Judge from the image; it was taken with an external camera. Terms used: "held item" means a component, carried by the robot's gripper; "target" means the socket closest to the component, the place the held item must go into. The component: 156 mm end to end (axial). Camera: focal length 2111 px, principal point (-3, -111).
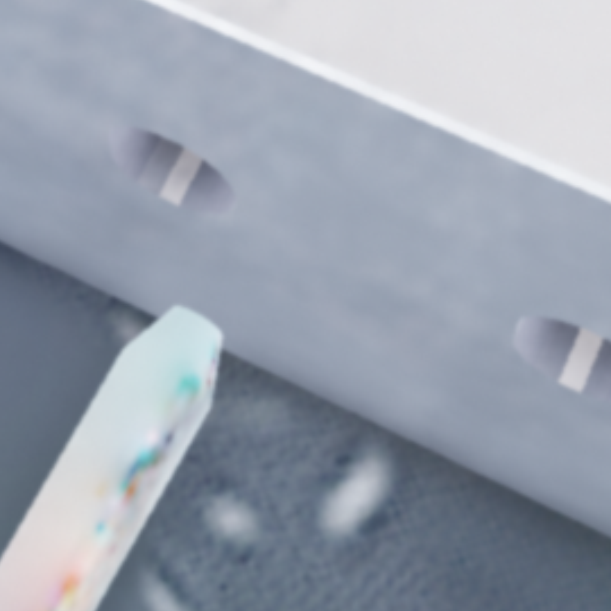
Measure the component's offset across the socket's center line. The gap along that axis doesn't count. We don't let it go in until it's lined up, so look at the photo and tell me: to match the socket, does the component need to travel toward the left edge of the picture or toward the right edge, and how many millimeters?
Toward the left edge, 7 mm

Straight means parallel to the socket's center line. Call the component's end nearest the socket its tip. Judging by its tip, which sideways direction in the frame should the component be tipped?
Left

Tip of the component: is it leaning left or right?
Right.

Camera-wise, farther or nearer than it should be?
Nearer

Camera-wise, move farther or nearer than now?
Farther

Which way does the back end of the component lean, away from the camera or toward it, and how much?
Away from the camera, 5 degrees.

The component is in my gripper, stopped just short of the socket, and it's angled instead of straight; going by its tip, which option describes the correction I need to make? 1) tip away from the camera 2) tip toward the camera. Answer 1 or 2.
1
